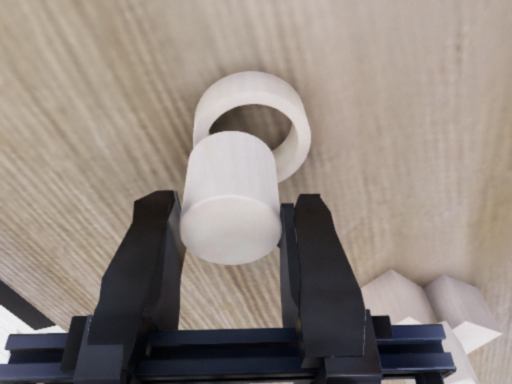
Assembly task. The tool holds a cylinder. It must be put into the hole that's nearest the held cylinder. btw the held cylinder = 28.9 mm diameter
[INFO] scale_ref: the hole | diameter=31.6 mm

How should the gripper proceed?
Swing the cylinder's back end 2 degrees right, pivoting on its leading end. Move the cylinder 7.4 mm right and 2.0 mm toward the camera. Then guide it straight in.
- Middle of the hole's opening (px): [252, 145]
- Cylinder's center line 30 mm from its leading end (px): [230, 233]
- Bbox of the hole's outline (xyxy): [206, 104, 298, 180]
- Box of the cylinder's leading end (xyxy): [188, 130, 275, 198]
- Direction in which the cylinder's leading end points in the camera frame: [-0.03, -0.67, 0.74]
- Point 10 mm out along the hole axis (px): [254, 163]
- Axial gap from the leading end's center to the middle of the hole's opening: 8.7 mm
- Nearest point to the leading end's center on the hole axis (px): [254, 160]
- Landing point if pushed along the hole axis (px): [231, 151]
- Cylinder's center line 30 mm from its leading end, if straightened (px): [234, 233]
